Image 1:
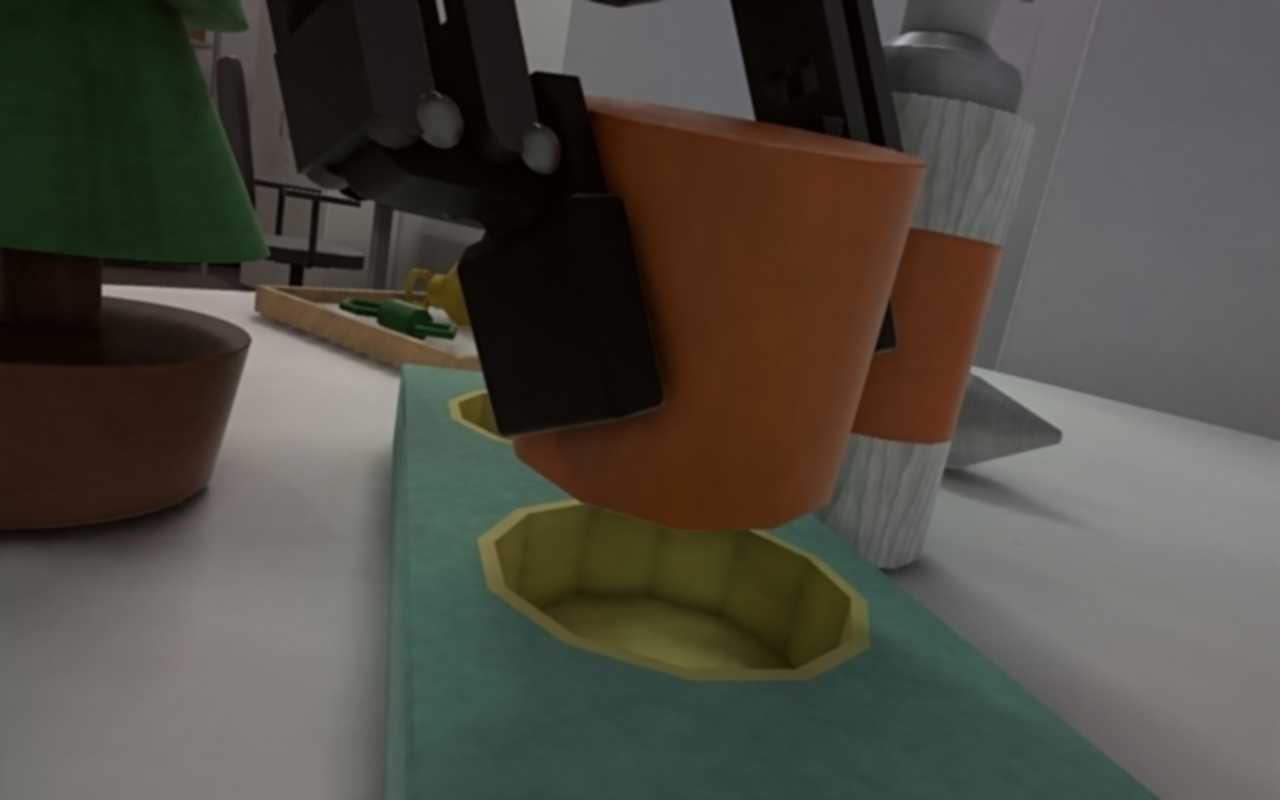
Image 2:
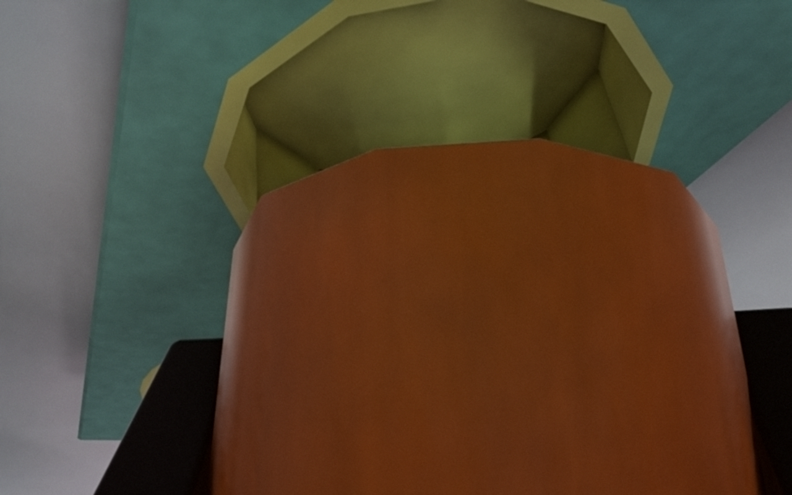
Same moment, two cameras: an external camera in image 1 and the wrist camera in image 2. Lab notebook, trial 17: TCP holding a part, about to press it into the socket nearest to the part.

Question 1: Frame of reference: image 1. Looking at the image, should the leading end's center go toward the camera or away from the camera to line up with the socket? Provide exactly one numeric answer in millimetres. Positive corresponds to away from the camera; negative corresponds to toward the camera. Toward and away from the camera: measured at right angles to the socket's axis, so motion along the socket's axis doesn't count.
-3.9
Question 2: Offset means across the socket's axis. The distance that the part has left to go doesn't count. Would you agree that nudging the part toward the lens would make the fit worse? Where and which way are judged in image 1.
No
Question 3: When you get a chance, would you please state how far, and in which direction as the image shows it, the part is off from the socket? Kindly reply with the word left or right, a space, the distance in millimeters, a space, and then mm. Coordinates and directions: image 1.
left 3.7 mm
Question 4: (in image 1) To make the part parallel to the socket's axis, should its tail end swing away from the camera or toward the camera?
away
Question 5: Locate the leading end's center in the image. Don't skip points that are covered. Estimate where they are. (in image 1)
(671, 442)
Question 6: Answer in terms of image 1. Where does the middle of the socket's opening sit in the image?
(674, 570)
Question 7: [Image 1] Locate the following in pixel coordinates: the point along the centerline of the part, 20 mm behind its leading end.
(700, 295)
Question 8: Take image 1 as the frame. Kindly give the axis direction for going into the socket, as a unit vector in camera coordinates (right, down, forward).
[-0.18, 0.96, 0.21]
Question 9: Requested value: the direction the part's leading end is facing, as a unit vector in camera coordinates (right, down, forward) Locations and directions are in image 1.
[-0.16, 0.91, 0.38]
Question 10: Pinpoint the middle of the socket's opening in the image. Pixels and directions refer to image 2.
(438, 165)
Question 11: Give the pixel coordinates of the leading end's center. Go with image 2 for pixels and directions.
(467, 260)
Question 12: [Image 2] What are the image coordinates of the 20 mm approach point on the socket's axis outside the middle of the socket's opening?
(468, 326)
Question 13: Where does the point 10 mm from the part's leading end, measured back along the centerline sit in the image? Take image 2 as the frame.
(471, 364)
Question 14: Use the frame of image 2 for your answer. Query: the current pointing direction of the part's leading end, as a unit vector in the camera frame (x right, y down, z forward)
[0.01, -0.91, 0.40]
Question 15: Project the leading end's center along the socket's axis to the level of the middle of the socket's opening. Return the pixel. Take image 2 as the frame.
(443, 133)
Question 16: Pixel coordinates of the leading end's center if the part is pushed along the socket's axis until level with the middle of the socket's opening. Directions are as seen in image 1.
(649, 553)
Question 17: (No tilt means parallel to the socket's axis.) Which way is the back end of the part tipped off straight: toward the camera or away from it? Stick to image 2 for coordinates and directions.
The back end is tipped away from the camera.
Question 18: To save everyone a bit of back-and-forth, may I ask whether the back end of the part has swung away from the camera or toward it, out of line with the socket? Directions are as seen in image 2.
Away
